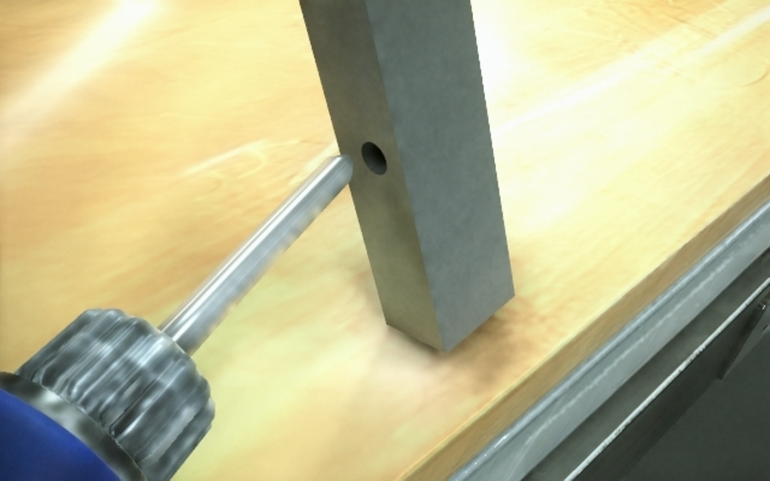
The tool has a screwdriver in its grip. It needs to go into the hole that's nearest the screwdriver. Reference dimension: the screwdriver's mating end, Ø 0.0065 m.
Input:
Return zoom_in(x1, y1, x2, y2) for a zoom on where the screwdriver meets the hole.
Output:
zoom_in(200, 60, 450, 310)
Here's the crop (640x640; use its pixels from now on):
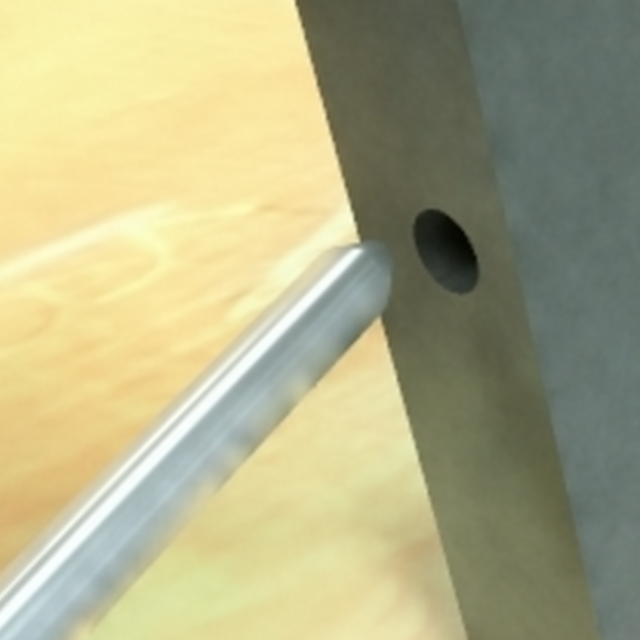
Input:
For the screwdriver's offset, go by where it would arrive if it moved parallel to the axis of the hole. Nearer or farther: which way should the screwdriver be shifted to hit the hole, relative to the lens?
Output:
Farther
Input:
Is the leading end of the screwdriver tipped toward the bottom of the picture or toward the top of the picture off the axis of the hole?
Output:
Up
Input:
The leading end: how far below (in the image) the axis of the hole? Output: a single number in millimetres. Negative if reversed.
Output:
-2.3
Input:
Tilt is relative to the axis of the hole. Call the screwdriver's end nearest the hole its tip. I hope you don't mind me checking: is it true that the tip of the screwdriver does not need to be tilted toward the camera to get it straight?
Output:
No
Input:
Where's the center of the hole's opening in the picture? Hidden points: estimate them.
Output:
x=445, y=252
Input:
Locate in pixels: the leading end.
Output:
x=376, y=257
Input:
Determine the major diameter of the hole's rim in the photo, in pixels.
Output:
94
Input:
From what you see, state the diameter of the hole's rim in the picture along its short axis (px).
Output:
51
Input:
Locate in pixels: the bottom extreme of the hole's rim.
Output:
x=469, y=293
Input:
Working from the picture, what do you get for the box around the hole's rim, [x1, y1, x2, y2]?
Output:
[413, 209, 478, 294]
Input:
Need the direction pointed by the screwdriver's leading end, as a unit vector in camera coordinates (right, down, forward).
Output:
[0.45, -0.57, 0.69]
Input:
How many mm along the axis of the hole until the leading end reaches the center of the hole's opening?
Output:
7.0 mm
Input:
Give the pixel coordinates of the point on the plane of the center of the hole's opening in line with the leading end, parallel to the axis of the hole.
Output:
x=442, y=219
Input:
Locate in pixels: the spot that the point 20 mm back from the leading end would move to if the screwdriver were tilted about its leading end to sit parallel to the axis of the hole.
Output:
x=169, y=375
